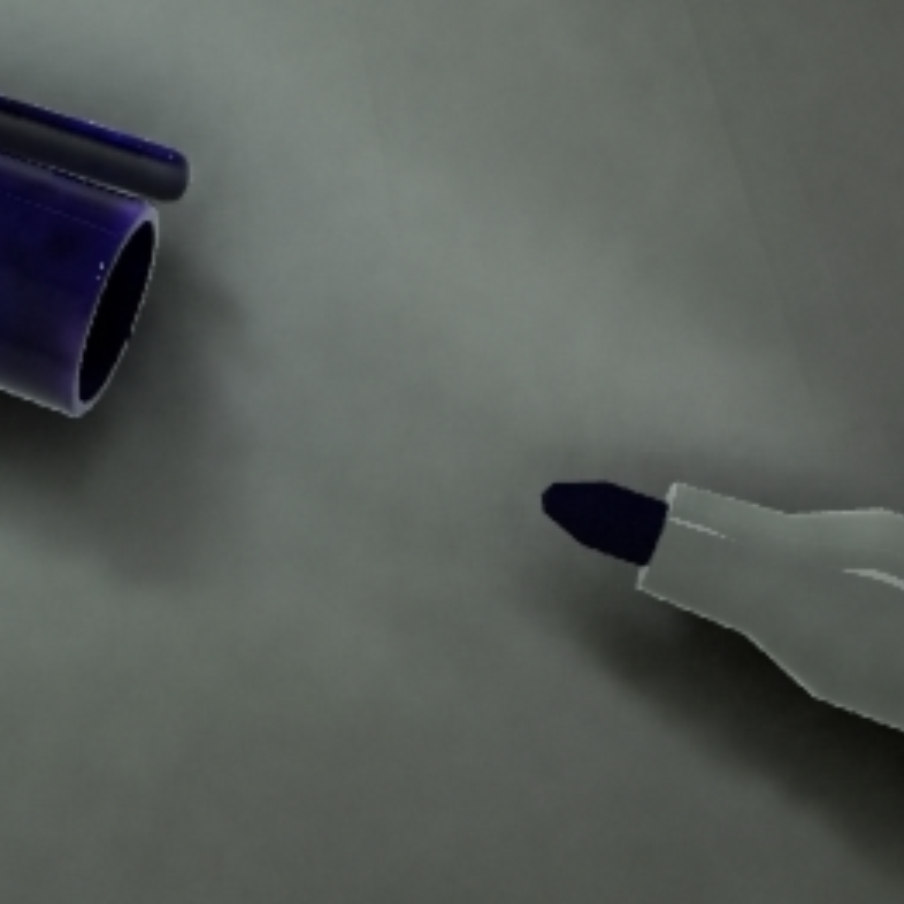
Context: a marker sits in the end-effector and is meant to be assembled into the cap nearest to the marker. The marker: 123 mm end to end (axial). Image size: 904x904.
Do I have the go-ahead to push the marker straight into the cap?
Yes. It's lined up and straight, so slide it straight in.
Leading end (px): (540, 494)
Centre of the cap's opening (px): (116, 311)
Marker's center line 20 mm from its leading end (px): (856, 605)
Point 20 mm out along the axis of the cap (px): (394, 413)
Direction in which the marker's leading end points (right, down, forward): [-0.92, -0.33, 0.22]
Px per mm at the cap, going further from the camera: 3.1
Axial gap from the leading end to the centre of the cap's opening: 31 mm
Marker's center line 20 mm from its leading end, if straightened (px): (853, 609)
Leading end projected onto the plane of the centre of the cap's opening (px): (105, 334)
